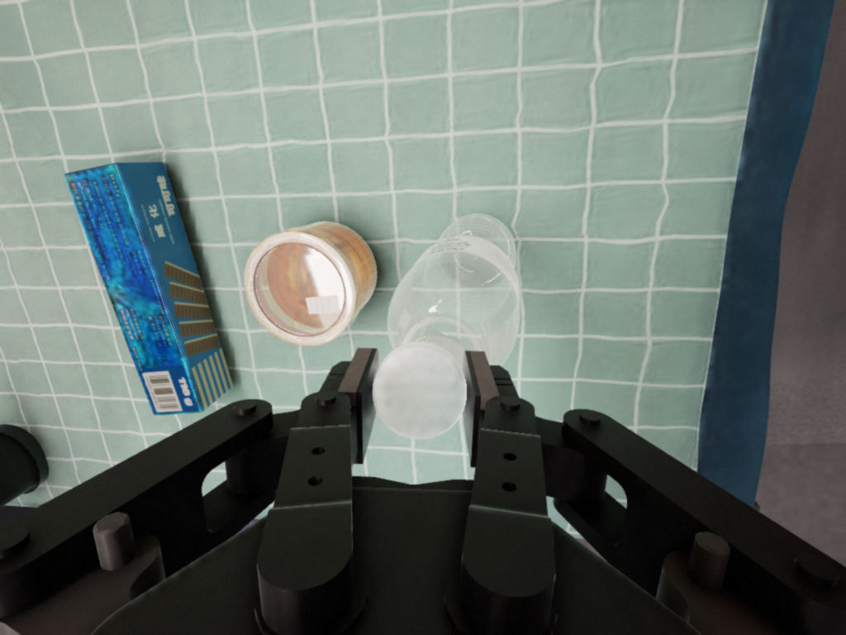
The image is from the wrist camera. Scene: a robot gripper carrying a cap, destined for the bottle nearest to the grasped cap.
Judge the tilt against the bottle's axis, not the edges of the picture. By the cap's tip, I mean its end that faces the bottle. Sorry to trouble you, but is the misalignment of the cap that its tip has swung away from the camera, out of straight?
Yes
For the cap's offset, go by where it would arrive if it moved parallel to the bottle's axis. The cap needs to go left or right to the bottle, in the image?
Right
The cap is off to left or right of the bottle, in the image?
Left
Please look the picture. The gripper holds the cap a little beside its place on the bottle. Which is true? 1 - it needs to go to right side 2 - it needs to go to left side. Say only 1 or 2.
1
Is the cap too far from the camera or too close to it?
Too far from the camera, by 3.5 mm.
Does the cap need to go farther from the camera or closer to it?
Closer to the camera, by 3.5 mm.
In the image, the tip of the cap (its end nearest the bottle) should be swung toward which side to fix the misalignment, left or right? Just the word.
right
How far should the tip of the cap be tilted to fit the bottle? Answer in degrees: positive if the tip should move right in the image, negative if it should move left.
+4°
